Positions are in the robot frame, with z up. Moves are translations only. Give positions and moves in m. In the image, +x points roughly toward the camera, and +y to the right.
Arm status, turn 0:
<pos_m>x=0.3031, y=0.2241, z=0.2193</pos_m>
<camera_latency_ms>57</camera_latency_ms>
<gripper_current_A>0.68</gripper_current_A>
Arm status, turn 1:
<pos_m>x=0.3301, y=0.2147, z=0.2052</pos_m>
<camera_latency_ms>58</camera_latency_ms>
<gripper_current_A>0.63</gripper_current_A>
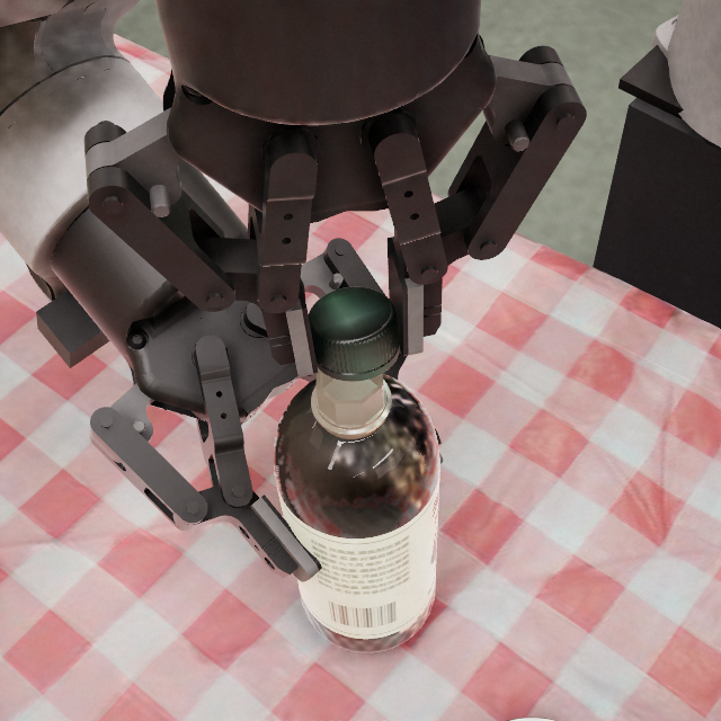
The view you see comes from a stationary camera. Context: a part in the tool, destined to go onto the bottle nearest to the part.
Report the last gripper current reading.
0.63 A
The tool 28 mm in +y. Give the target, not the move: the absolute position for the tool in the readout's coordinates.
x=0.3301, y=0.2427, z=0.2052
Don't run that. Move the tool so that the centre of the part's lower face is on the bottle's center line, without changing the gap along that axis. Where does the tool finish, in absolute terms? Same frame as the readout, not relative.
x=0.3347, y=0.2119, z=0.2052
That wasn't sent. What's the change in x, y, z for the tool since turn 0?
x=0.0270, y=-0.0094, z=-0.0141
